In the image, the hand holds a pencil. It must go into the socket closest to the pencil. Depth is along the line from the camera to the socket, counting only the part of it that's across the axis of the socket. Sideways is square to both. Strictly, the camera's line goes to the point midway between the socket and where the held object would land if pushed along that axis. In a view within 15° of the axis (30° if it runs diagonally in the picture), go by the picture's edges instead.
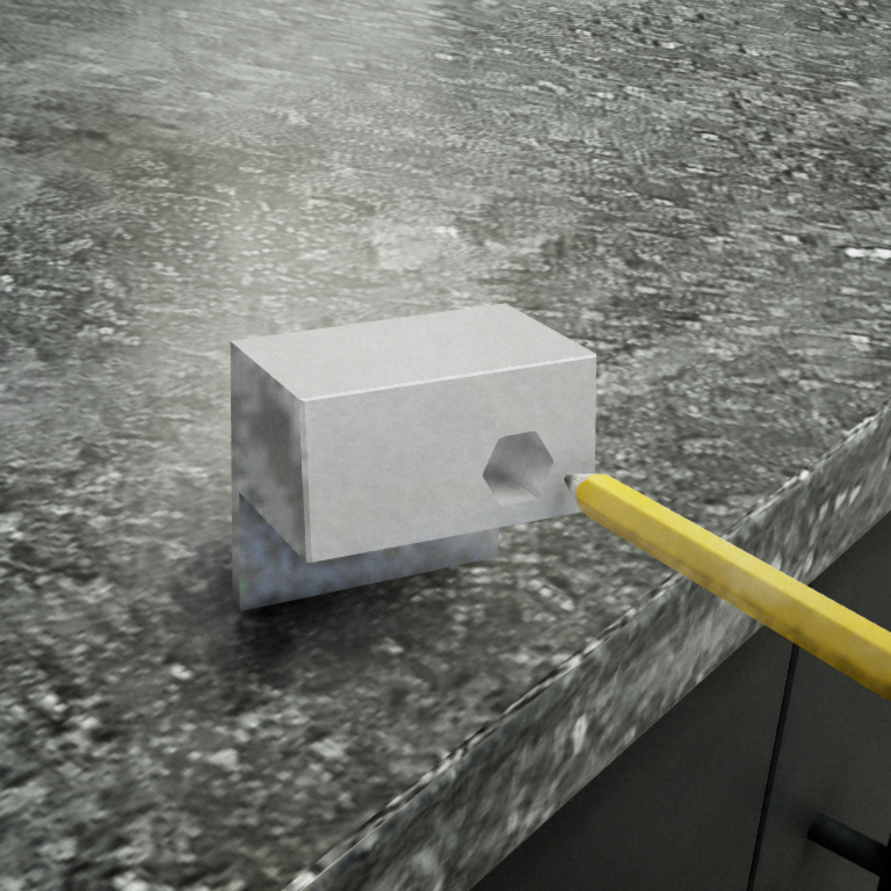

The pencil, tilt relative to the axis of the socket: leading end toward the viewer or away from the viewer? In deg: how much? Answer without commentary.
Away, 4°
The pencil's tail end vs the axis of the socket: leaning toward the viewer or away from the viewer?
Toward
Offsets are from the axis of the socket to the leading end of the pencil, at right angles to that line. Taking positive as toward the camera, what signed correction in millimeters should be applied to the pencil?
+8.1 mm
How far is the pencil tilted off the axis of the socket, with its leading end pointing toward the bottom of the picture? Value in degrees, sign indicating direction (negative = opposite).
2
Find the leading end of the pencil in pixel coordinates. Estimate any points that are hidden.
[568, 478]
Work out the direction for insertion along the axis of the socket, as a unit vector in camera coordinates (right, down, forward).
[-0.40, -0.31, 0.86]
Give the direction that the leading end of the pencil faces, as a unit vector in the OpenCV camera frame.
[-0.38, -0.24, 0.90]
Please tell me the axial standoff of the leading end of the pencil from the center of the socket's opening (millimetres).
2.1 mm
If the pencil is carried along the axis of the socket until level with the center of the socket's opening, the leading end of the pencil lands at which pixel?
[562, 474]
